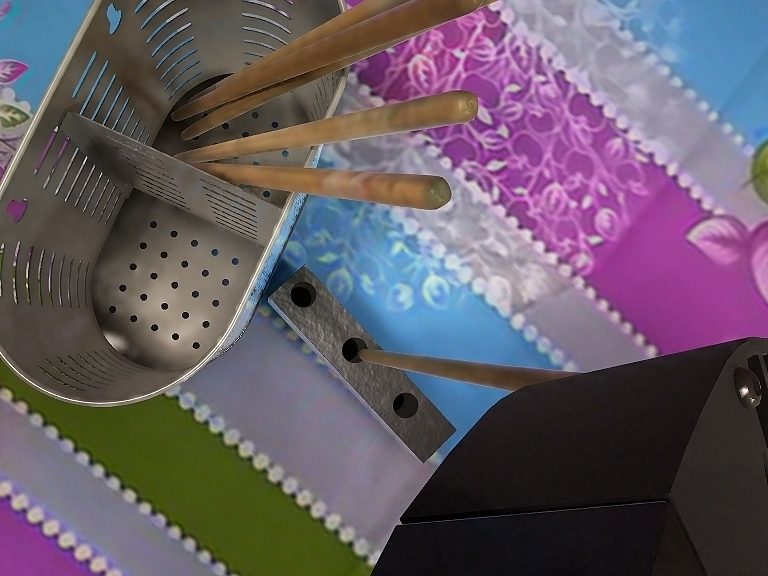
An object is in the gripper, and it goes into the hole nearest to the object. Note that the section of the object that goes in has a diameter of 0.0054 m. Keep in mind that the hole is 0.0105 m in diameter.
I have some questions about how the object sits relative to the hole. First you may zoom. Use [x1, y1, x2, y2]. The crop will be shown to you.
[310, 300, 410, 400]
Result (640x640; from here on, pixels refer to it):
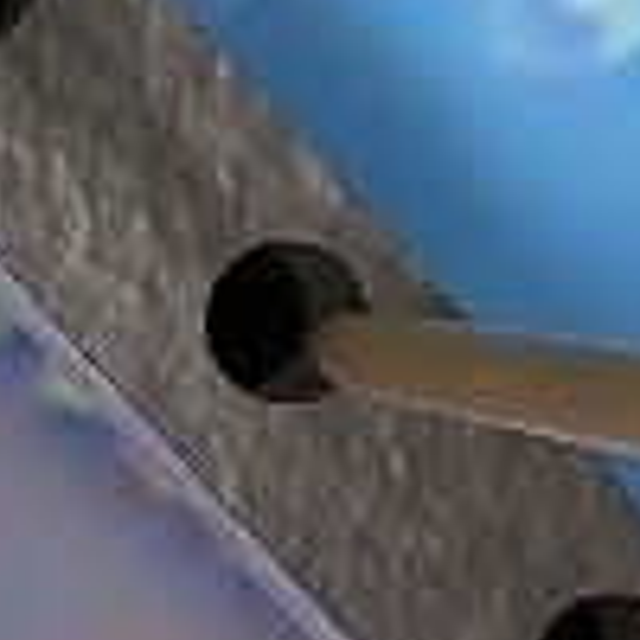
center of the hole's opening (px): [287, 322]
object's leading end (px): [335, 347]
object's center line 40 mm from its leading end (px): [539, 378]
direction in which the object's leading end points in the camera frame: [-0.31, 0.04, 0.95]
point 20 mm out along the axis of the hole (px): [326, 327]
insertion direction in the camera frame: [-0.15, 0.06, 0.99]

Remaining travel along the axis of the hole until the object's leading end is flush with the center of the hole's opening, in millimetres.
Unclear when looking along the axis: probably 0 to 19 mm. A side view would settle it.
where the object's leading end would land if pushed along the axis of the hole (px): [330, 346]
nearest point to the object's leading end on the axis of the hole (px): [291, 322]

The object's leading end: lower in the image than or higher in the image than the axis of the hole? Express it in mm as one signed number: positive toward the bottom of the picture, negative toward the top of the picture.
1.6

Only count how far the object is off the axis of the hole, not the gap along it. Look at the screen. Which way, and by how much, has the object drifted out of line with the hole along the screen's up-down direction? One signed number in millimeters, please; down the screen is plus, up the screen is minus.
+1.6 mm

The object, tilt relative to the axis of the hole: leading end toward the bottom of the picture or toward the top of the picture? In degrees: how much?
up, 1.3°

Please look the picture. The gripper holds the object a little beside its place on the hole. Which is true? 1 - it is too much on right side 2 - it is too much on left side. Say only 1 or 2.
1

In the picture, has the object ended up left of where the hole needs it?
No

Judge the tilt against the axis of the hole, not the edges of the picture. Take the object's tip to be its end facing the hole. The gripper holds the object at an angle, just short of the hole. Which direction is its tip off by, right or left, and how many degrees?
Left, 9.2 degrees

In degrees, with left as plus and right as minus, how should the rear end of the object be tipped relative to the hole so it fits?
+9.2°
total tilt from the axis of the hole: 9.3°
